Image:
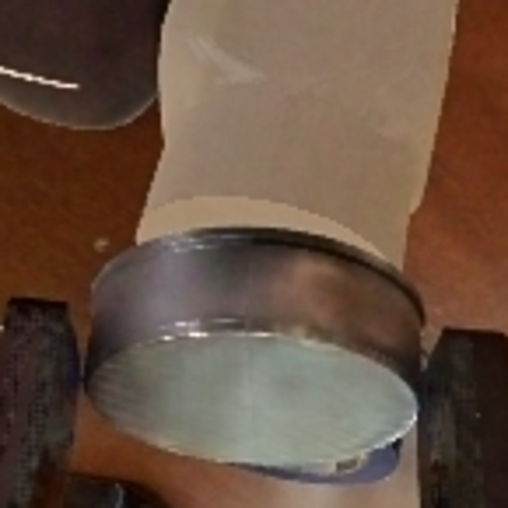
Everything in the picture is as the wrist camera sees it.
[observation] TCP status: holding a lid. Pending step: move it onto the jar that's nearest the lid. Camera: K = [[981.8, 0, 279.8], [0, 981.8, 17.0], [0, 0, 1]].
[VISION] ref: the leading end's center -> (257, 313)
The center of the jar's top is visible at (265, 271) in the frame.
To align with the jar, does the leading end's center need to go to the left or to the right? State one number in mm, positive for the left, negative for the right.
0.2
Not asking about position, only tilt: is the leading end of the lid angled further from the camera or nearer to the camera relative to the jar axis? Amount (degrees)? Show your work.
If it were straight, the lid would be seen about 66° from end-on
It's seen about 64° from end-on
Its back end leans 66 - 64 = 2° nearer to the camera, so its leading end points further from the camera
Answer: further, 2°
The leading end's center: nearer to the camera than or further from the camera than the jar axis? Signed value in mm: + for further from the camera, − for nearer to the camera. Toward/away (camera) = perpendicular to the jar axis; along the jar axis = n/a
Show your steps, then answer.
Leading end at (257, 313), jar at (265, 271)
Gap along the axis ≈ 8.3 mm
Pushed straight on, it lands at (270, 256)
Its miss has a component of 15.6 px nearer to the camera
Scale that way ≈ 3.35 px/mm
Offset = 15.6 / 3.35 = 4.7 mm
Answer: -4.7
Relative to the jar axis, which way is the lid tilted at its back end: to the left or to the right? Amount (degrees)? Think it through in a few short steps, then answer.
Leading end at (257, 313)
10 mm back along its center line: (252, 389)
If it were straight, that would be at (240, 388)
The difference has a component of 11.9 px to the right
At about 8.09 px/mm, that's 11.9 / 8.09 = 1.5 mm
Its back end leans asin(1.5 / 10) = 9° that way, so its leading end points to the left
Answer: right, 9°
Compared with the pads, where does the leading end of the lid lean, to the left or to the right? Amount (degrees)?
0°
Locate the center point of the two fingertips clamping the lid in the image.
(256, 329)
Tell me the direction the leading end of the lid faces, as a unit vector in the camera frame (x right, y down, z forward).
[0.05, -0.73, 0.68]
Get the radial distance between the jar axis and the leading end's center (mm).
4.7 mm
